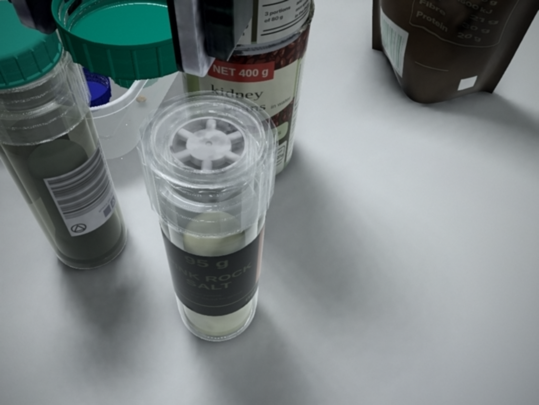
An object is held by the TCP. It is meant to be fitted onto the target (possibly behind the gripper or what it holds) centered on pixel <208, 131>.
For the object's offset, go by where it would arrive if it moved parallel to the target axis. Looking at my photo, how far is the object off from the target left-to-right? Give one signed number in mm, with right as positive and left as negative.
-17.3 mm
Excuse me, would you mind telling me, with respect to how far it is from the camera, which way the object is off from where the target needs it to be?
Too far from the camera
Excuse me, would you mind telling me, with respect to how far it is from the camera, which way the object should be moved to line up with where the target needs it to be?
Nearer the camera
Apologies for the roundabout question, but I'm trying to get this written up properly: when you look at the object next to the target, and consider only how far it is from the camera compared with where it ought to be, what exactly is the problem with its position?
It's too far from the camera
